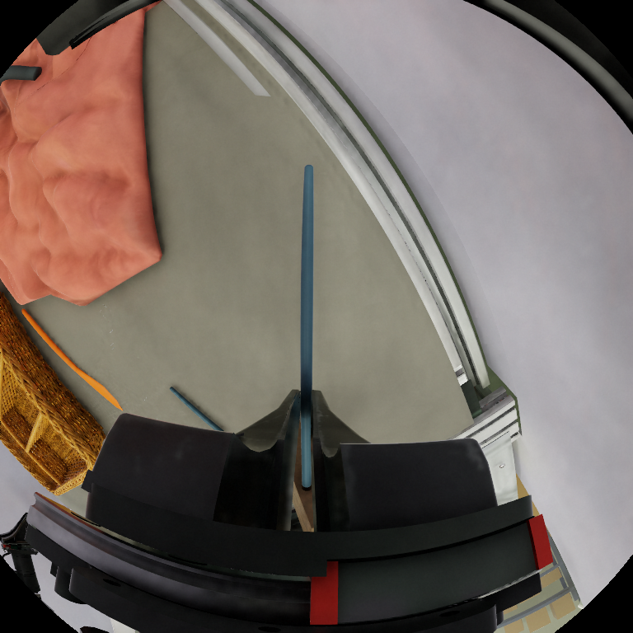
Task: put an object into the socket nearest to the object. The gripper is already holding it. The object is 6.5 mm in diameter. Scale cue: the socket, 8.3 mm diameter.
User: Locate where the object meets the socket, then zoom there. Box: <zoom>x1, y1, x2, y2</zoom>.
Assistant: <zoom>250, 440, 350, 540</zoom>
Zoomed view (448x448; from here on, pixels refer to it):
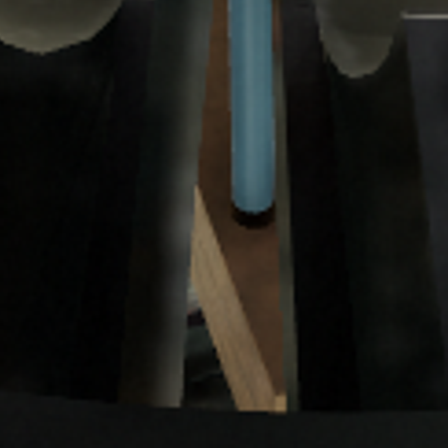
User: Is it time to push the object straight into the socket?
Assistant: Yes. It's lined up and straight, so guide it straight in.
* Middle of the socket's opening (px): [254, 208]
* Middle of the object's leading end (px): [253, 199]
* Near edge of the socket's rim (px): [254, 229]
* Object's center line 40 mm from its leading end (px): [252, 44]
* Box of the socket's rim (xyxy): [228, 188, 280, 229]
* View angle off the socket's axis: 32 degrees
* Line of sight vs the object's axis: 34 degrees
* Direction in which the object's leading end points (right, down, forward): [-0.02, 0.94, 0.35]
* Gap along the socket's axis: 3 mm
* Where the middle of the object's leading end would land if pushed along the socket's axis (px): [253, 208]
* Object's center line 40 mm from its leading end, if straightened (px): [255, 49]
